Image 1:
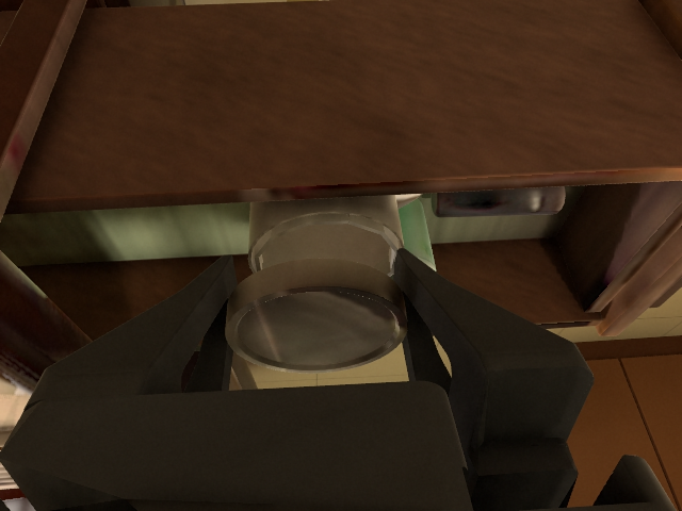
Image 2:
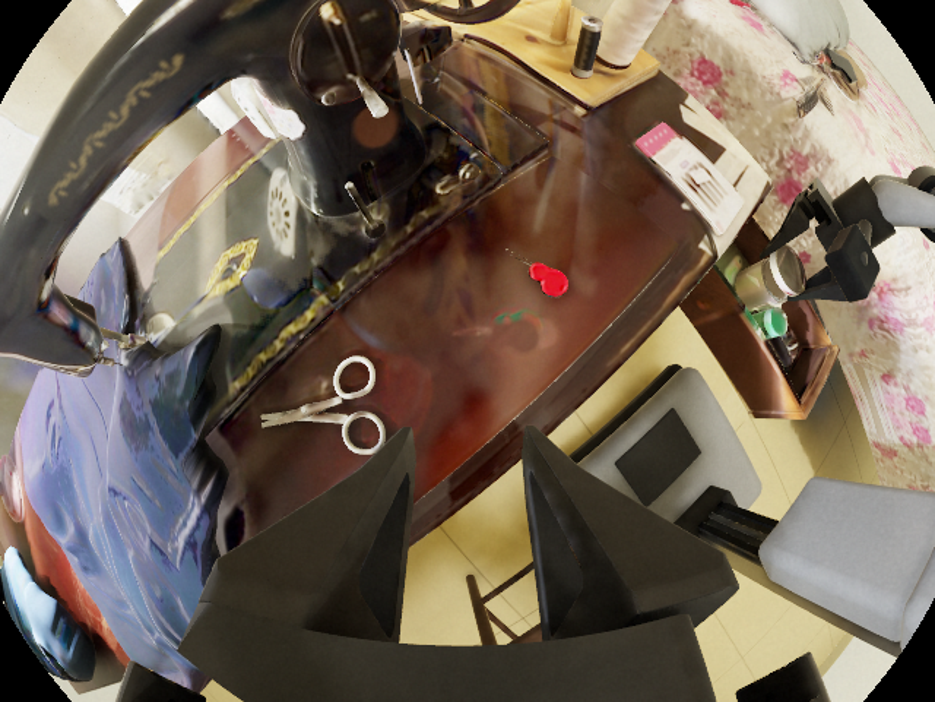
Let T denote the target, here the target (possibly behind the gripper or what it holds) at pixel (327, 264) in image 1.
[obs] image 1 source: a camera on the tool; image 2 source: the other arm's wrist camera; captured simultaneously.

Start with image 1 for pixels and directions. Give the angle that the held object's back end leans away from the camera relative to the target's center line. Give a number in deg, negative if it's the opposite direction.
-3.0
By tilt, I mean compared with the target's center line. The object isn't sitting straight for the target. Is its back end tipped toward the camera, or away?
Toward
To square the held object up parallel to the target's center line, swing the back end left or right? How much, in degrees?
Right, 0.5°
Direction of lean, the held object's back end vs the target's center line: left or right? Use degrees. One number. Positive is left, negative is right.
0.5
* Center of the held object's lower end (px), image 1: (316, 309)
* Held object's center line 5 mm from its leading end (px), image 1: (317, 324)
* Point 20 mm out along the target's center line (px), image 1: (331, 321)
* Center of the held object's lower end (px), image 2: (785, 271)
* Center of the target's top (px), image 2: (777, 279)
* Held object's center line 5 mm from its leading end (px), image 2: (789, 269)
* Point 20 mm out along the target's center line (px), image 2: (790, 273)
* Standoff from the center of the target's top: 1.60 cm
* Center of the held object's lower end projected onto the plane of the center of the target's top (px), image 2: (775, 275)
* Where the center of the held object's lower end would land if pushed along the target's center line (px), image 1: (314, 265)
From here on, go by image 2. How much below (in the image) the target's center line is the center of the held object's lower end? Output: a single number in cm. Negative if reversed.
-0.40
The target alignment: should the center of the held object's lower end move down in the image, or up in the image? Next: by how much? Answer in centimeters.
Down, 0.40 cm
